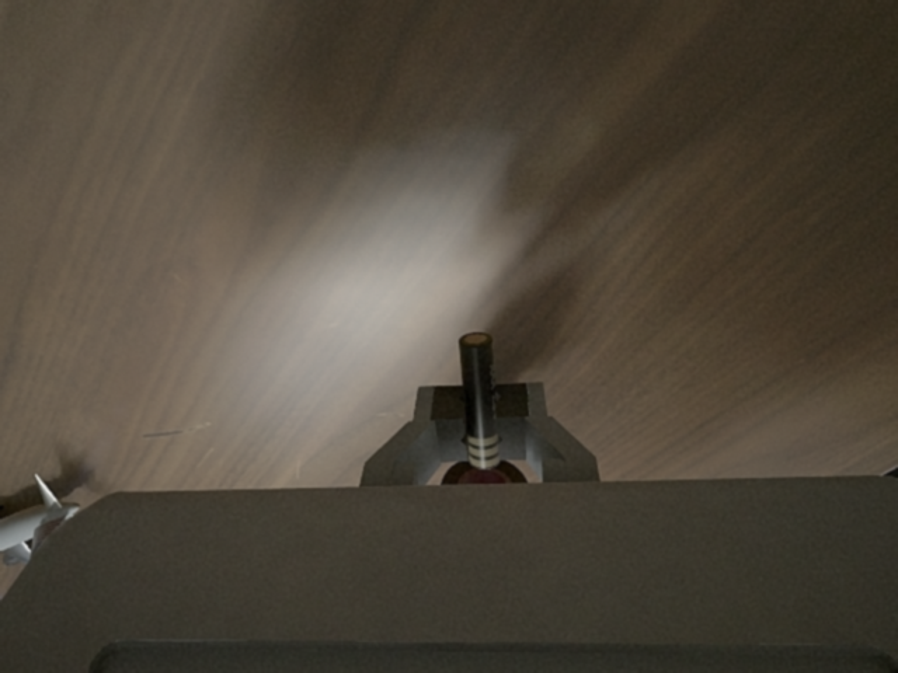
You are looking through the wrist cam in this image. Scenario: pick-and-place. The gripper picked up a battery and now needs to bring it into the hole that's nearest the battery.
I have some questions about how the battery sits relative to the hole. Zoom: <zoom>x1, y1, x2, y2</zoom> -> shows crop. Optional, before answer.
<zoom>410, 410, 590, 590</zoom>
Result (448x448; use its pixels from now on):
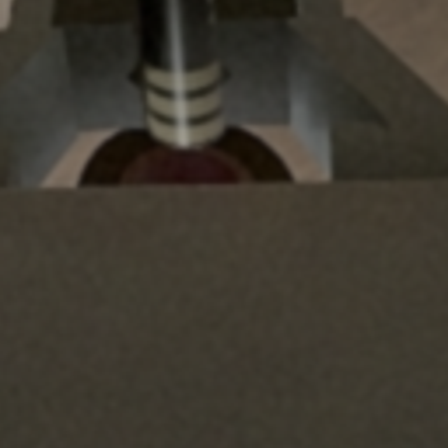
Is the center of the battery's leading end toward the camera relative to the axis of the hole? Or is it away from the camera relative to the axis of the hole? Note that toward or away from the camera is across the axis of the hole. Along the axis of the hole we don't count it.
Away
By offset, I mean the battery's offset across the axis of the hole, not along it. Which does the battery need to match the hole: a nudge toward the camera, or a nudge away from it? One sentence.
It needs a nudge toward the camera.
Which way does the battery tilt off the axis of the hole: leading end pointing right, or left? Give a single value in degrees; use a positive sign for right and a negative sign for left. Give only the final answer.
7
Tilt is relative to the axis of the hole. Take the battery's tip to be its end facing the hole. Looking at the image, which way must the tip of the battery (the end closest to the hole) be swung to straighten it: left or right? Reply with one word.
left
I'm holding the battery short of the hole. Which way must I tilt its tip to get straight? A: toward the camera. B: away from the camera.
B
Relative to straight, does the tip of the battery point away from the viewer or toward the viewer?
toward
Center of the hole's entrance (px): (188, 194)
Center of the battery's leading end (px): (188, 132)
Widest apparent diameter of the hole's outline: 114 px
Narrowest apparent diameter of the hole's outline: 87 px
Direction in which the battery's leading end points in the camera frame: [0.09, 0.90, 0.42]
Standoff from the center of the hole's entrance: 8 mm
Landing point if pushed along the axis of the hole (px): (185, 173)
